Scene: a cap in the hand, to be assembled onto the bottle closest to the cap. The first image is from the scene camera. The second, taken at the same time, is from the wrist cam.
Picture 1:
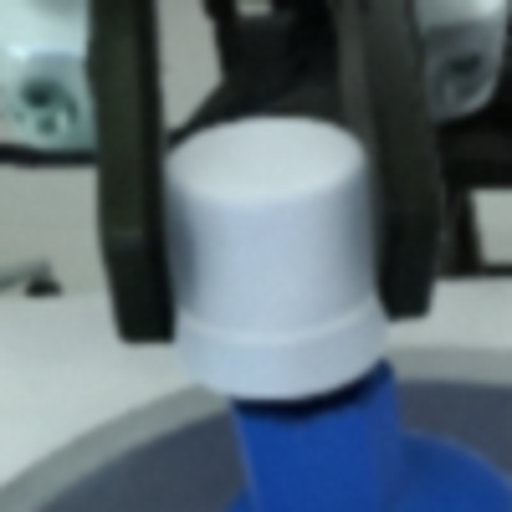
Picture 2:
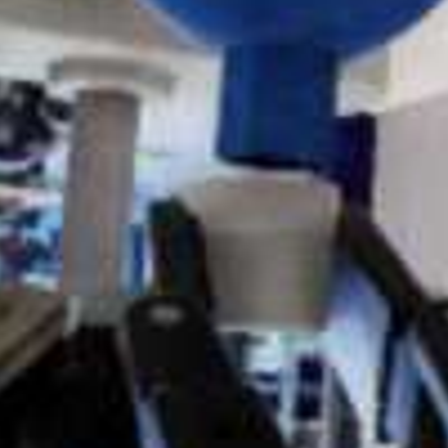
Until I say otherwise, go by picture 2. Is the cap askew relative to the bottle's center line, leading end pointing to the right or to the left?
left
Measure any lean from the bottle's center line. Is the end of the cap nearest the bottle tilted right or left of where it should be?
left
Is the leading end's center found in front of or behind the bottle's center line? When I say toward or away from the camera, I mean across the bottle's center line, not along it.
in front
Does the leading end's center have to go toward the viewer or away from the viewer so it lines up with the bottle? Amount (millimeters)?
away, 1.9 mm
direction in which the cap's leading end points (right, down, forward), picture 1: [0.04, 0.79, 0.61]
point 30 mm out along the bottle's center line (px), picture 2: (260, 347)
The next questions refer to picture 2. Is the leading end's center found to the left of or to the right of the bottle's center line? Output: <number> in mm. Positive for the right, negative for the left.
-2.1
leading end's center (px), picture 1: (281, 339)
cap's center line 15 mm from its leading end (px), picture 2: (259, 280)
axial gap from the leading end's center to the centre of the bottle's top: 4.4 mm
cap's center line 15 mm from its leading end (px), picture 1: (270, 222)
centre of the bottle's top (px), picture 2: (272, 163)
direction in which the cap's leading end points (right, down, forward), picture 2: [0.03, -0.98, 0.19]
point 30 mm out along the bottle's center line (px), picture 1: (267, 135)
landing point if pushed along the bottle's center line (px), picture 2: (260, 160)
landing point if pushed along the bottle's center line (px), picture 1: (287, 370)
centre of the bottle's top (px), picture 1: (308, 374)
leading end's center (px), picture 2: (258, 187)
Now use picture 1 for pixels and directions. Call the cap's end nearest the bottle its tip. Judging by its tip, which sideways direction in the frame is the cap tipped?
Left
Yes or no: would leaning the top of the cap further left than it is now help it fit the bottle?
yes
